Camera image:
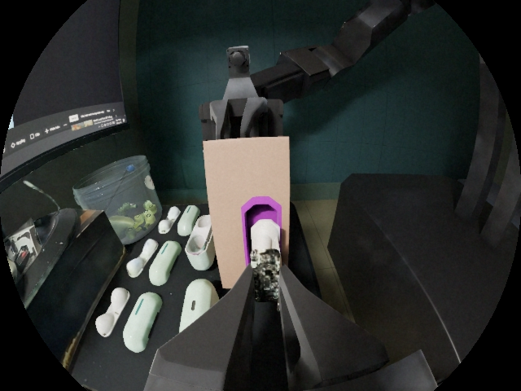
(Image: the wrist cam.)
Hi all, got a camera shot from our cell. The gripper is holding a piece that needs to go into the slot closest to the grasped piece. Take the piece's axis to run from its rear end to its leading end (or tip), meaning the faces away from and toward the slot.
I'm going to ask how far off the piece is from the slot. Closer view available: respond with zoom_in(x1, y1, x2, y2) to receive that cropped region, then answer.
zoom_in(180, 200, 330, 350)
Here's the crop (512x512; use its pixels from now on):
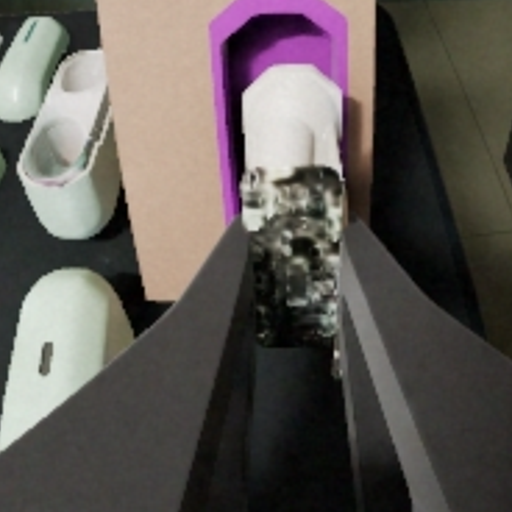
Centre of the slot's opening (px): (283, 154)
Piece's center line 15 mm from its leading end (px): (295, 242)
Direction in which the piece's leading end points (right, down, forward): [0.00, -0.34, 0.94]
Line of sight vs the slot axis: 31°
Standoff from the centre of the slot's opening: 9 mm
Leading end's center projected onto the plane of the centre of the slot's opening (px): (292, 167)
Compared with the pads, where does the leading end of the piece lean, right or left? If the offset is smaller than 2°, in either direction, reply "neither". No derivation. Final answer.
neither
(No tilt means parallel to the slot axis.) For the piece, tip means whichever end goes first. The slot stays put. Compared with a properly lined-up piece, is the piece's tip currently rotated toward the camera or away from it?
The tip is rotated 5° toward the camera.
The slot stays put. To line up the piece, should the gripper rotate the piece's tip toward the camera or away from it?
Rotate the tip 5° away from the camera.
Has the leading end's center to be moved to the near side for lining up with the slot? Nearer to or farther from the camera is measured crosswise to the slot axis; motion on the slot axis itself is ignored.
Yes
